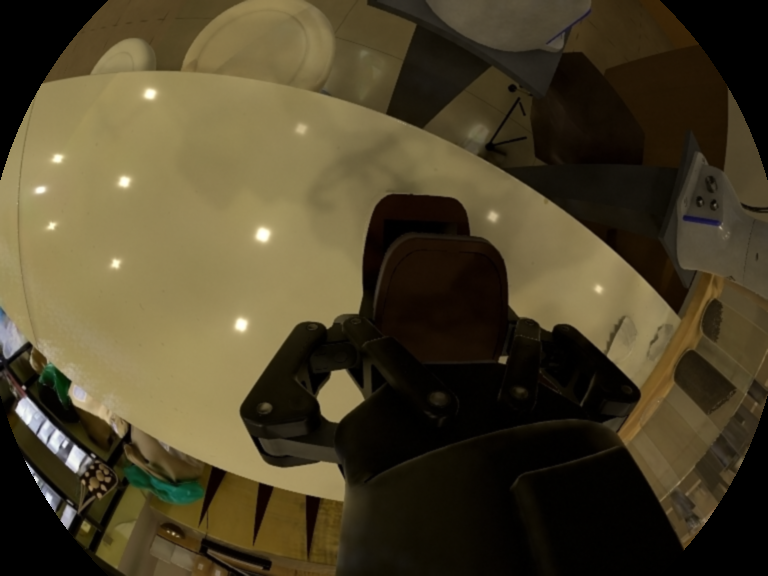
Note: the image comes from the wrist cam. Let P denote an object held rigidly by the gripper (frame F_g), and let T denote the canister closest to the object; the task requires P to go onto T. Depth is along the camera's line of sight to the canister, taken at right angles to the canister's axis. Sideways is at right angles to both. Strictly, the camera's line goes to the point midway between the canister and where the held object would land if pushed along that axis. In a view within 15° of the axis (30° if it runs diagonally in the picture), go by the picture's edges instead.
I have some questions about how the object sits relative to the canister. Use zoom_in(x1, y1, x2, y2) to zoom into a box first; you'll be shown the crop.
zoom_in(240, 140, 560, 460)
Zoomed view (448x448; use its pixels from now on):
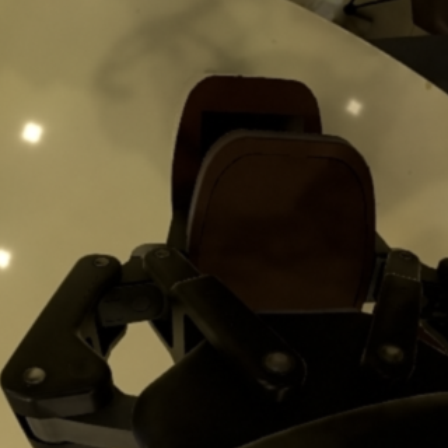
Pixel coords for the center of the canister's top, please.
(249, 188)
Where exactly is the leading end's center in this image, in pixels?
(277, 262)
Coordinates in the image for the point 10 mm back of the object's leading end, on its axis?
(282, 272)
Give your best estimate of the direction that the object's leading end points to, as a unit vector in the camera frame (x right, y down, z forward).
[0.01, -0.25, 0.97]
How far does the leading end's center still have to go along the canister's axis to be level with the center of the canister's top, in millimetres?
25.6 mm
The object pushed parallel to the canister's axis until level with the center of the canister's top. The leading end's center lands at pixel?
(263, 234)
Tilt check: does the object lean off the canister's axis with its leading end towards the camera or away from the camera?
Away
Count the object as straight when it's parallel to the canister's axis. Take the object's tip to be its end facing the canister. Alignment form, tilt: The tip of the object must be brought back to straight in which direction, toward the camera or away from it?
The tip must be brought back 8° toward the camera.
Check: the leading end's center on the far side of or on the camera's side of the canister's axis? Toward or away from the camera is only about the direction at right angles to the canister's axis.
Far side
